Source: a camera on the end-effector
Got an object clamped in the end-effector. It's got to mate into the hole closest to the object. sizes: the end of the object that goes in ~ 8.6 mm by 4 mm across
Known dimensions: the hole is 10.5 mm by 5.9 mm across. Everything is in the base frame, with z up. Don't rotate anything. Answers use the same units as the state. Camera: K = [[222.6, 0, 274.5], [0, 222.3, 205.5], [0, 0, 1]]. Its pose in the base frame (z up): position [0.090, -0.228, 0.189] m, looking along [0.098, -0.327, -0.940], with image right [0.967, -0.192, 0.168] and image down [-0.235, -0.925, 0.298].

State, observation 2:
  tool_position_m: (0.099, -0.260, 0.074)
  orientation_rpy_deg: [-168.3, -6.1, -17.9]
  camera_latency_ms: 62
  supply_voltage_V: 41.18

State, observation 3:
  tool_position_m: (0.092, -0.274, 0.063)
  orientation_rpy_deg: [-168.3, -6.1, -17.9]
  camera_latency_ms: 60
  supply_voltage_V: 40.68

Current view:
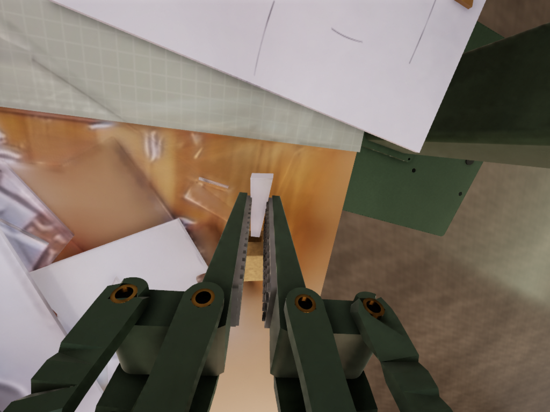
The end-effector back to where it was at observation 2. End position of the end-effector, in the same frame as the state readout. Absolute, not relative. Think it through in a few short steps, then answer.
Now at (0.092, -0.274, 0.063)
Move by (0.007, 0.014, 0.011)
x: 0.092 + 0.007 = 0.099
y: -0.274 + 0.014 = -0.260
z: 0.063 + 0.011 = 0.074
Answer: (0.099, -0.260, 0.074)
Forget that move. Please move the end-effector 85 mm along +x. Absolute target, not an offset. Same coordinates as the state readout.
(0.177, -0.274, 0.063)
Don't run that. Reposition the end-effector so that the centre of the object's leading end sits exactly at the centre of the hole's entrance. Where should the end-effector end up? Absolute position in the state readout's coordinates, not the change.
(0.091, -0.278, 0.061)
